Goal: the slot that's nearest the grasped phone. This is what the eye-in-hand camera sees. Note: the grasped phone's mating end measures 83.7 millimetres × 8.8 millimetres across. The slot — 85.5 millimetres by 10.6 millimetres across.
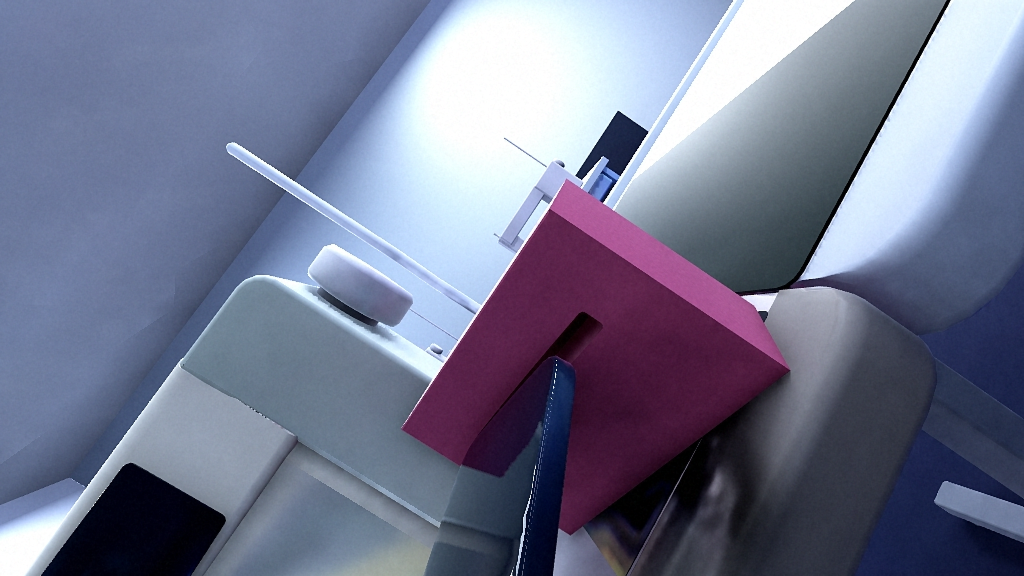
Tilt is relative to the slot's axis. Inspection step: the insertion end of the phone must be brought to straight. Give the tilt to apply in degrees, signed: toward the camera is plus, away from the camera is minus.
-9.0°
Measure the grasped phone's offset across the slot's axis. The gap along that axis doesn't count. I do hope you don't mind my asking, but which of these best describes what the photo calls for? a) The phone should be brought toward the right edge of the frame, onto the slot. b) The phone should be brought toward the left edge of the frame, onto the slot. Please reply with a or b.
a
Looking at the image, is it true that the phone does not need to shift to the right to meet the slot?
No
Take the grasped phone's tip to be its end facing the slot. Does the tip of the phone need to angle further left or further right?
Further right
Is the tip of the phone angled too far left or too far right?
Too far left
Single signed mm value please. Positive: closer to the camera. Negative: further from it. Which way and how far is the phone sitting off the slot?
-3
